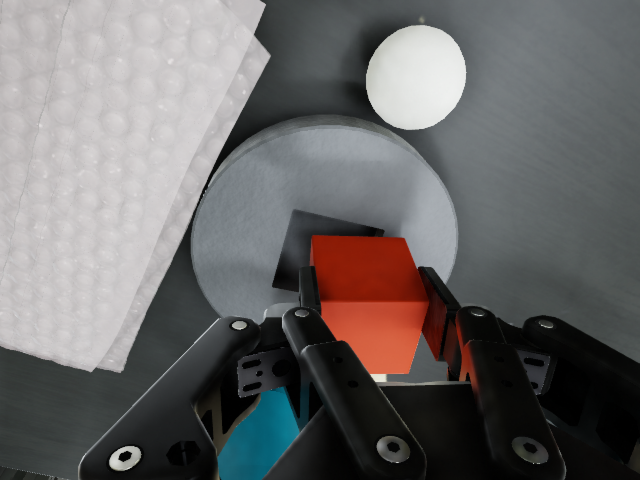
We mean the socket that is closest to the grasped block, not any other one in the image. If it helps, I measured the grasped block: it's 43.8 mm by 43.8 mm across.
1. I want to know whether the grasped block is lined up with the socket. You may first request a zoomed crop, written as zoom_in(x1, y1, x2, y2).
zoom_in(240, 150, 500, 410)
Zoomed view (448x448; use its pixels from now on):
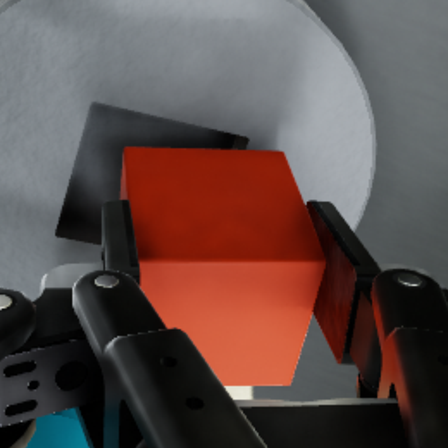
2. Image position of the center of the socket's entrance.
(149,188)
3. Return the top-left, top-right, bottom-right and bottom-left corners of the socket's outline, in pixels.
(91,101), (250,137), (199,264), (54,236)
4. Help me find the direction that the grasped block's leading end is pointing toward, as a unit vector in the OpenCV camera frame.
[-0.06, -0.57, 0.82]
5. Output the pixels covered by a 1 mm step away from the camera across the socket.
2.9
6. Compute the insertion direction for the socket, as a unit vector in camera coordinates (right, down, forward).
[-0.06, -0.49, 0.87]
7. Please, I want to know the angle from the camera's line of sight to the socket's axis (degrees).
33
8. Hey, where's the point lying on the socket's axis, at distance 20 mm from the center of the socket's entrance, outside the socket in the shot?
(154,229)
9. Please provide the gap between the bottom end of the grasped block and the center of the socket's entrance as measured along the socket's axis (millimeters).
5
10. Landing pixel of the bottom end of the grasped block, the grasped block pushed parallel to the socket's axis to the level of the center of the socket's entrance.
(193,201)
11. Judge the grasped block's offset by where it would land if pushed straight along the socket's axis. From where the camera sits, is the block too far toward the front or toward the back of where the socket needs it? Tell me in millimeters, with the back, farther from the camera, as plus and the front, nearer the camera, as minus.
+7 mm
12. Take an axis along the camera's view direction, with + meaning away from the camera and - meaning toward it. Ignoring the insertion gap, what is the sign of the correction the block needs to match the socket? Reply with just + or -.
-
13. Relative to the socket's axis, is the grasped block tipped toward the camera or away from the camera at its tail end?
away
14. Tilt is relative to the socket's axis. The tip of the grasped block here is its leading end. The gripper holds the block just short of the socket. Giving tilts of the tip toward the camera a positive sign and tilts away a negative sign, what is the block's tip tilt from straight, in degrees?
+6°
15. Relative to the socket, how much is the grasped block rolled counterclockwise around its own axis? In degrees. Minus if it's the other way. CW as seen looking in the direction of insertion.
12
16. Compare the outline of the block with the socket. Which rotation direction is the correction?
Clockwise
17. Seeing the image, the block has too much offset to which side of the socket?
The right
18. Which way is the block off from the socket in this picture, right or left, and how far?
Right, 12 mm
